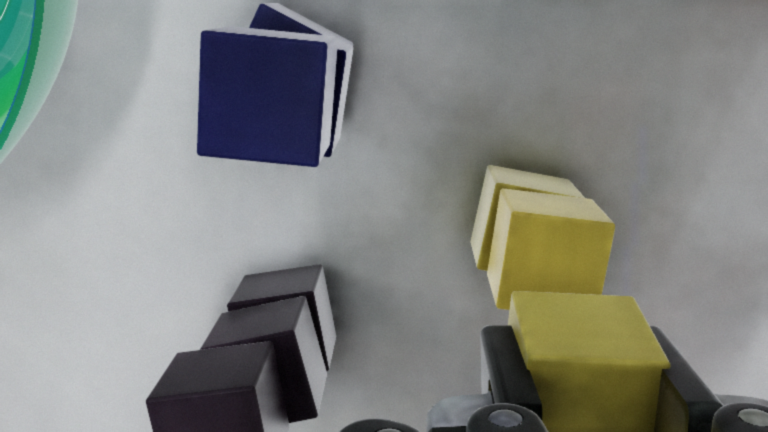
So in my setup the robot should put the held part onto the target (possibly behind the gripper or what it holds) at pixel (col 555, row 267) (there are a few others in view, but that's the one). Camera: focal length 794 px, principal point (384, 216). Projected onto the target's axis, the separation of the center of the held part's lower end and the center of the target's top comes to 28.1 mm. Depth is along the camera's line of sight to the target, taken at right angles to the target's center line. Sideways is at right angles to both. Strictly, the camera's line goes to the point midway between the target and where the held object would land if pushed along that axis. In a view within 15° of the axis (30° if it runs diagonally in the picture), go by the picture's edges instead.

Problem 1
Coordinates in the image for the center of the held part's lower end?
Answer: (564, 344)
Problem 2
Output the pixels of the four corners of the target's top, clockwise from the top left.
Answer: (511, 210), (617, 223), (597, 322), (495, 309)
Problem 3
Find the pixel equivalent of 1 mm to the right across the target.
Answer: 4.1
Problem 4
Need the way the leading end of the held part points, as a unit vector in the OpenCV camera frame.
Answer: [0.02, -0.39, 0.92]
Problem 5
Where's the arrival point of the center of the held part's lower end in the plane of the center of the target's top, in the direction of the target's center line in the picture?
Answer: (543, 297)
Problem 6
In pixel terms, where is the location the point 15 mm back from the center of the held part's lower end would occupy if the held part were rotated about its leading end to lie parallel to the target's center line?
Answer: (579, 376)
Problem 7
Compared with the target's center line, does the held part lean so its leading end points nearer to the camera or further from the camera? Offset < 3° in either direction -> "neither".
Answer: nearer
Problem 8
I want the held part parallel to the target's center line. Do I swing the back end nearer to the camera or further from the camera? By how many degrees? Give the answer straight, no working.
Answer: 7° nearer
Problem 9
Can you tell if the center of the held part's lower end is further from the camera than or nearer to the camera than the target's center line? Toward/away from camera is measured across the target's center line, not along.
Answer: further
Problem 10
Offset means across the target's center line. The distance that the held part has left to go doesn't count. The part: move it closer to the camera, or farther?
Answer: Closer
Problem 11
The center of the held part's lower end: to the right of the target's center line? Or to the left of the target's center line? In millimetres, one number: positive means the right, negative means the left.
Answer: -5.9
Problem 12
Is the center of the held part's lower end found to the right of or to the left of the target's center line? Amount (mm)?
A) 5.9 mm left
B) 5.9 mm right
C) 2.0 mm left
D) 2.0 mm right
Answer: A
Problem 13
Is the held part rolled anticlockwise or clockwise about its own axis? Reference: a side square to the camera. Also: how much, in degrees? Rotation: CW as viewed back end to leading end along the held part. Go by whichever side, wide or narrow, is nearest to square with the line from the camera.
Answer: 23° clockwise
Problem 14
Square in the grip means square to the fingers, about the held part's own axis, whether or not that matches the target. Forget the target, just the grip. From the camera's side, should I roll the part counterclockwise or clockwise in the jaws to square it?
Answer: counterclockwise
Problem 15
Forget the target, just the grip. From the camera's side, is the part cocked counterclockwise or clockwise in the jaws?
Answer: clockwise
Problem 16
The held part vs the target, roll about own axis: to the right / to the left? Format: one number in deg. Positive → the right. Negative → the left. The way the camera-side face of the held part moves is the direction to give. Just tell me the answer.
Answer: -4
